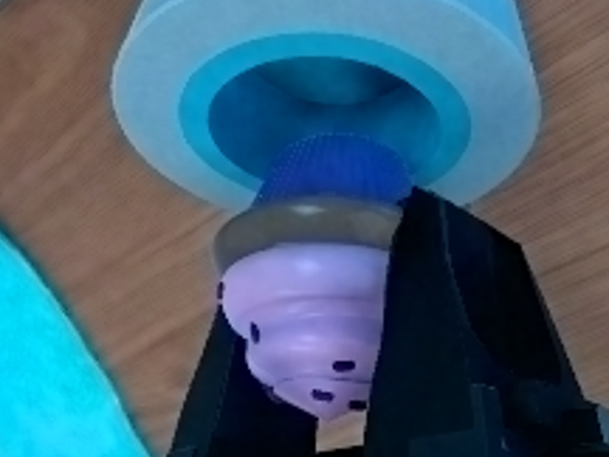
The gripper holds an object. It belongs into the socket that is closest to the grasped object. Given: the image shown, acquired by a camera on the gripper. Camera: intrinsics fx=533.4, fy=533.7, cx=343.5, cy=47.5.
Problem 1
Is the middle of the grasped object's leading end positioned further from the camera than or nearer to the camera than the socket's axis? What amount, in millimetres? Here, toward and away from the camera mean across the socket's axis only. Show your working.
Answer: Leading end at (341, 167), socket at (324, 136)
Gap along the axis ≈ 1.6 mm
Pushed straight in, it lands at (341, 162)
Its miss has a component of 24.8 px further from the camera
Scale that way ≈ 2.39 px/mm
Offset = 24.8 / 2.39 = 10.4 mm
=> further, 10.4 mm
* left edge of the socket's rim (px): (208, 128)
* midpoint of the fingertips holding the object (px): (349, 238)
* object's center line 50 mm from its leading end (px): (328, 417)
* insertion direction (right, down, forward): [0.05, -0.71, 0.70]
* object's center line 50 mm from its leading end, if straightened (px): (327, 418)
